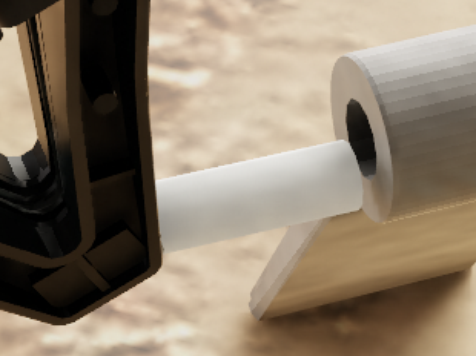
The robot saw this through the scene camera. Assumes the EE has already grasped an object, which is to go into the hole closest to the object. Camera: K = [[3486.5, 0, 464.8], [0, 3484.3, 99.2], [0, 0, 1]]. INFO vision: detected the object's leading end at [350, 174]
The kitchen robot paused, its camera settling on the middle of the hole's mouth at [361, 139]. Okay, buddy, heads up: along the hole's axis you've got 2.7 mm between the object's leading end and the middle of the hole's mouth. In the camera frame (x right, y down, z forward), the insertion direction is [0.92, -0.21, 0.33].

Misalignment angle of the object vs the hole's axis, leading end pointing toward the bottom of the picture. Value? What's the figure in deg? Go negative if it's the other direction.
1
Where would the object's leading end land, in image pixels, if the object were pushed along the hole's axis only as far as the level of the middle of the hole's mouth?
[373, 169]
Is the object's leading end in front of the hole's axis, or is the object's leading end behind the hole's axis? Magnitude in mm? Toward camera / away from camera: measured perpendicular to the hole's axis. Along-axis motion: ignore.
in front, 2.1 mm
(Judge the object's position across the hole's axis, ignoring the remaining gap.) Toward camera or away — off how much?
2.1 mm toward the camera.
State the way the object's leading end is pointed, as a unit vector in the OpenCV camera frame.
[0.93, -0.20, 0.31]
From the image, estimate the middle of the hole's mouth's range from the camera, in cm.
38.9 cm
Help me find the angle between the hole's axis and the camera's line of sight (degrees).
73°
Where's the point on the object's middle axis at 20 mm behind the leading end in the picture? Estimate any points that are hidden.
[178, 213]
